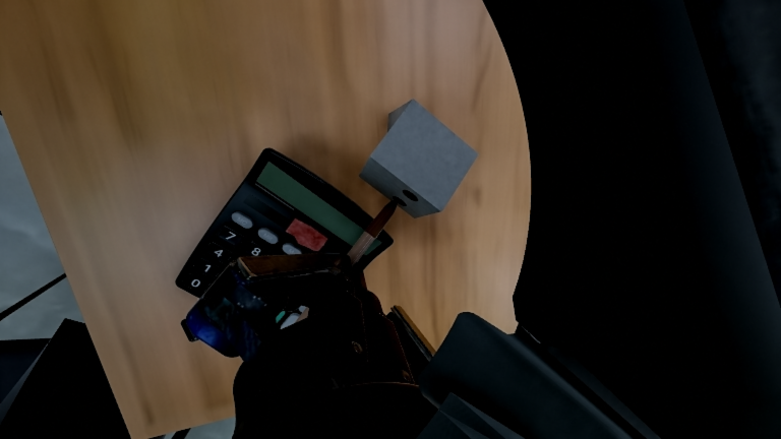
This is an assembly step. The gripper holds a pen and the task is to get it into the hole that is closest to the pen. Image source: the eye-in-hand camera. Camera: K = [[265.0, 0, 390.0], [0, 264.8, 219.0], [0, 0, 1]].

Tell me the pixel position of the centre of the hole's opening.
[399, 201]

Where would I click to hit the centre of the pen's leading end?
[396, 199]

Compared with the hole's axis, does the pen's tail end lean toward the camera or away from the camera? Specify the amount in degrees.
4° away

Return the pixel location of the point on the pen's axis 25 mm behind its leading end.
[377, 225]

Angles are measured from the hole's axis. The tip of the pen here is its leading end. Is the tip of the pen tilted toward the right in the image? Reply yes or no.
yes

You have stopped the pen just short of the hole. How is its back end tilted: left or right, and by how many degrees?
Left, 2°

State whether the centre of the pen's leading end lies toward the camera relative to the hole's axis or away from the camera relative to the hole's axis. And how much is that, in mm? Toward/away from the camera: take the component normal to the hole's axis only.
Unclear from this view: probably between 5.0 mm toward and 6.0 mm away. A closer look or another angle would help.

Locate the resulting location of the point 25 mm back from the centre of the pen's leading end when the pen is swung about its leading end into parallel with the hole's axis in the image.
[378, 225]

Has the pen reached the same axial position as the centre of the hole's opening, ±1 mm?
yes

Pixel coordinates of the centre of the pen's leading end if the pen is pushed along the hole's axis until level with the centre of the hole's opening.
[397, 198]

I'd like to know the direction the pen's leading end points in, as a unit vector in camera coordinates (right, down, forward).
[0.60, -0.79, 0.16]

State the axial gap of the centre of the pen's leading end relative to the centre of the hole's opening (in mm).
0.8
